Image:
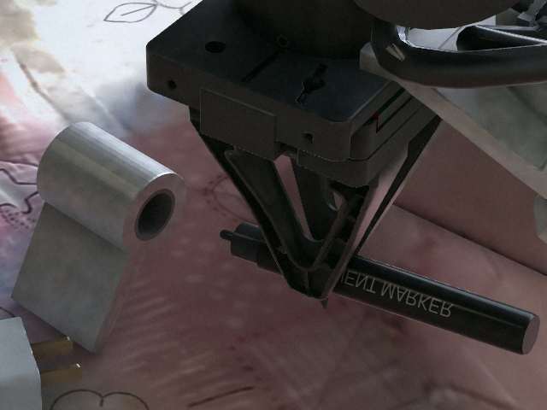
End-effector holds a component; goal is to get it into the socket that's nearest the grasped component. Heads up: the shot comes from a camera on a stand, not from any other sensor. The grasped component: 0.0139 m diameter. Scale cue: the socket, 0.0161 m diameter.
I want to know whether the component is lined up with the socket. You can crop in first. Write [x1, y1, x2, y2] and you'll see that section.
[110, 110, 290, 290]
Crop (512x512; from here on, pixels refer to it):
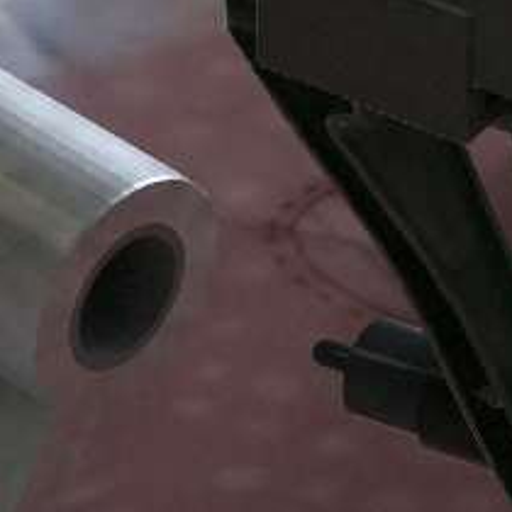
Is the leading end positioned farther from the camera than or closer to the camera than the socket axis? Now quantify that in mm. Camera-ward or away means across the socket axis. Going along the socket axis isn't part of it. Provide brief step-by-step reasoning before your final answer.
Leading end at (313, 349), socket at (127, 297)
Gap along the axis ≈ 23.8 mm
Pushed straight in, it lands at (161, 258)
Its miss has a component of 8.5 px farther from the camera
Scale that way ≈ 4.61 px/mm
Offset = 8.5 / 4.61 = 1.8 mm
Final answer: 1.8 mm farther
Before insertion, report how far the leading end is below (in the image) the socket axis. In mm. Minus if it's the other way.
-5.9
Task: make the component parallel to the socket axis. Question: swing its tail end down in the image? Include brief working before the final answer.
Leading end at (313, 349)
10 mm back along its center line: (388, 373)
If it were straight, that would be at (379, 388)
The difference has a component of 17.2 px up in the image
At about 8.84 px/mm, that's 17.2 / 8.84 = 1.9 mm
Its tail end leans asin(1.9 / 10) = 11° that way, so its leading end points down in the image
Final answer: yes
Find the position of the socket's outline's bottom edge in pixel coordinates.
(91, 356)
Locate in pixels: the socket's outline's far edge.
(159, 316)
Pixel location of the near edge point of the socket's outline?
(95, 278)
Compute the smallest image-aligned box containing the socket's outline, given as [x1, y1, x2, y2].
[79, 235, 175, 359]
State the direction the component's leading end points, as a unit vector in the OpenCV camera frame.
[-0.85, -0.27, 0.45]
